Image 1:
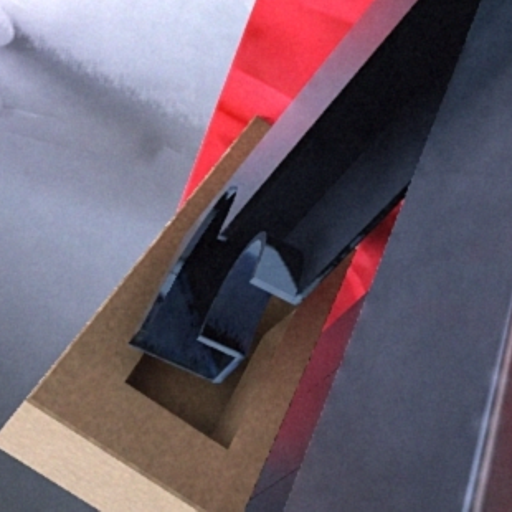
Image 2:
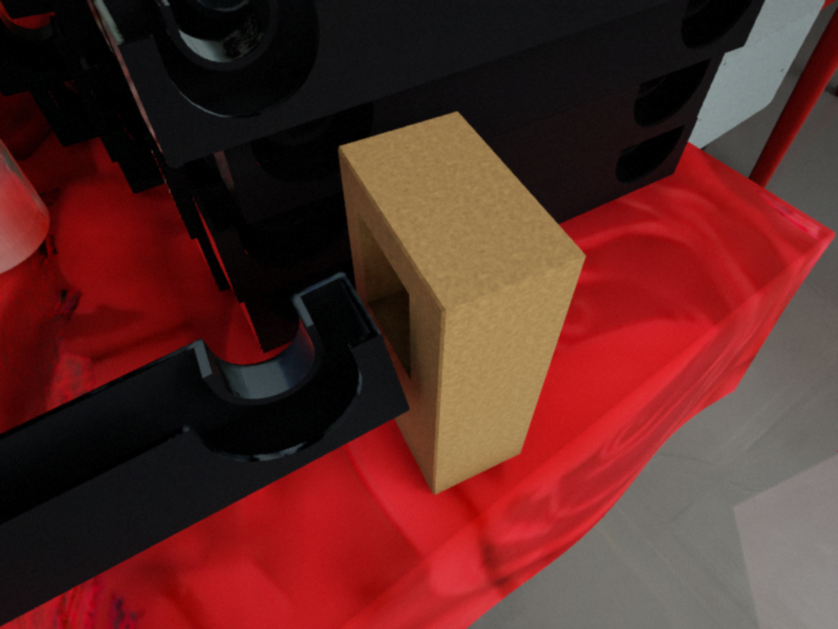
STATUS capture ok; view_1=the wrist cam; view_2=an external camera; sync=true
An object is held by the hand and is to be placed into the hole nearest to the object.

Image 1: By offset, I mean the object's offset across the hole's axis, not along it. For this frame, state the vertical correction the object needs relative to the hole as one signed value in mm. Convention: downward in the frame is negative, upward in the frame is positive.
-4 mm
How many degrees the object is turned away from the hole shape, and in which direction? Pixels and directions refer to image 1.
8° counterclockwise
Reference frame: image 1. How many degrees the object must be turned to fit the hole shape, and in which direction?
8° clockwise
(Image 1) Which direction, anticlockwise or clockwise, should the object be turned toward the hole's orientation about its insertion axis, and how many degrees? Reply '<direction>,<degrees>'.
clockwise,8
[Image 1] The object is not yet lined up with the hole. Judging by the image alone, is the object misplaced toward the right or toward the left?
Toward the left
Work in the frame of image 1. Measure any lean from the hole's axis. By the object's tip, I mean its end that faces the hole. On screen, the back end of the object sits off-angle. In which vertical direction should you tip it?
Down
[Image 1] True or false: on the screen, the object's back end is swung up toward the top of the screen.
True
